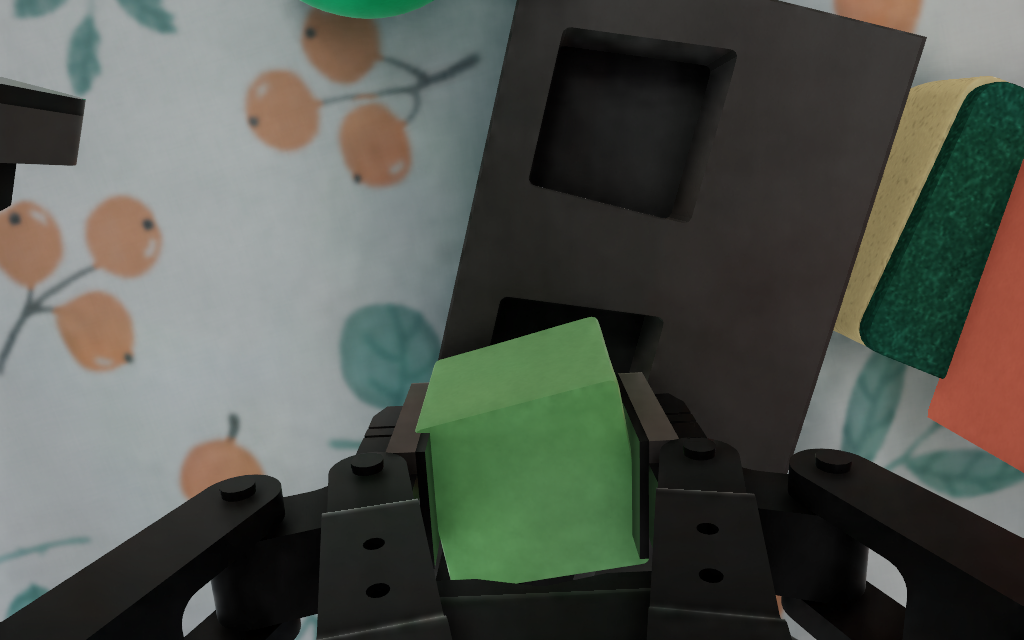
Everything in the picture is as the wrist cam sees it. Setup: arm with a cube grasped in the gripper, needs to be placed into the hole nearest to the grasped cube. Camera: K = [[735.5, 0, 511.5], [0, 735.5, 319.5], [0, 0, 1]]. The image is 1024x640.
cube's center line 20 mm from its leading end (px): (531, 445)
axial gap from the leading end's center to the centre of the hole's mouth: 7.9 mm
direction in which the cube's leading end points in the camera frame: [-0.01, -0.26, 0.96]
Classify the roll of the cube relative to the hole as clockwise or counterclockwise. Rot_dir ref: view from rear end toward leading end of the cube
counterclockwise
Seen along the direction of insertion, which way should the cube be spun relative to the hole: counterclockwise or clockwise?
It should be spun clockwise.
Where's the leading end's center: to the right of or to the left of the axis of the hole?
left
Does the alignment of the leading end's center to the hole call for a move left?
no
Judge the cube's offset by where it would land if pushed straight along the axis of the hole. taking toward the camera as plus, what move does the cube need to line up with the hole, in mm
+3.7 mm
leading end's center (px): (528, 408)
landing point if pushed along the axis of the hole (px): (528, 398)
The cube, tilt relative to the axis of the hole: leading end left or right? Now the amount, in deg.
0°
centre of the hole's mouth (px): (565, 378)
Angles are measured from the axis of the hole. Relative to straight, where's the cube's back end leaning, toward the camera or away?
It's leaning away from the camera.
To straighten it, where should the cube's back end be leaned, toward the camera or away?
It should be leaned toward the camera.
